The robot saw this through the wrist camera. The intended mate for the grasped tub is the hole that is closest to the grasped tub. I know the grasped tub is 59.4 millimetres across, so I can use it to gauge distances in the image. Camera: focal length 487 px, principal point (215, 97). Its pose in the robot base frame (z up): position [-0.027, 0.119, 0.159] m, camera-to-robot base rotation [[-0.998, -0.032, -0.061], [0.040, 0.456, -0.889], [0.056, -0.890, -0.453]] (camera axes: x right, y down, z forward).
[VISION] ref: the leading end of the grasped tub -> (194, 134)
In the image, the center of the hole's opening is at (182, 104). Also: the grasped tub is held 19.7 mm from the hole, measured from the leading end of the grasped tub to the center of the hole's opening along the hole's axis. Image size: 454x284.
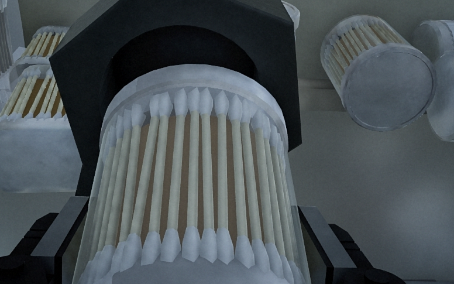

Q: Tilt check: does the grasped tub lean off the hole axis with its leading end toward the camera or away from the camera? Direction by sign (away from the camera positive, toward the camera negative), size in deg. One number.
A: -13.3

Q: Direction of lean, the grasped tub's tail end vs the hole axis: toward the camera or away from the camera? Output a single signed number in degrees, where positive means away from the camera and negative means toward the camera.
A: +13.3

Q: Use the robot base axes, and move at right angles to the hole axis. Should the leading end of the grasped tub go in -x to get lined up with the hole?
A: no

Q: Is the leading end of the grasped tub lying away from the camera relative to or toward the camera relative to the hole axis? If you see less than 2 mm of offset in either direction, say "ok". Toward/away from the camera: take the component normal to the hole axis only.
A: ok

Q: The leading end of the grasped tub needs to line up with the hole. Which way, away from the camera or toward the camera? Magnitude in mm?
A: 1 mm toward

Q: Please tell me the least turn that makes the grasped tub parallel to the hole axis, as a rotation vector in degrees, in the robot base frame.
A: [13, 0, 0]

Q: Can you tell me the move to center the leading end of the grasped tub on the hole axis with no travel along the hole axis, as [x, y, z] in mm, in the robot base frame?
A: [4.5, 0.0, 0.8]

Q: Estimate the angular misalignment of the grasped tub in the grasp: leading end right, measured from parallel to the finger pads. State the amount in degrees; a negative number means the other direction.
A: -1.2

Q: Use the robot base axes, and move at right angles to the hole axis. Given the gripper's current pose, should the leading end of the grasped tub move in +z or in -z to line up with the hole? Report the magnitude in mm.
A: 1 mm +z
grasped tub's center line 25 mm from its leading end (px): (193, 195)
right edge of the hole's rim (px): (264, 105)
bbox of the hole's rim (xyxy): [99, 25, 264, 172]
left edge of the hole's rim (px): (98, 102)
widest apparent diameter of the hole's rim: 166 px
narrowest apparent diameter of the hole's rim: 146 px
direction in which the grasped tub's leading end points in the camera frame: [-0.02, -0.65, 0.76]
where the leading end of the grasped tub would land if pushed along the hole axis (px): (194, 106)
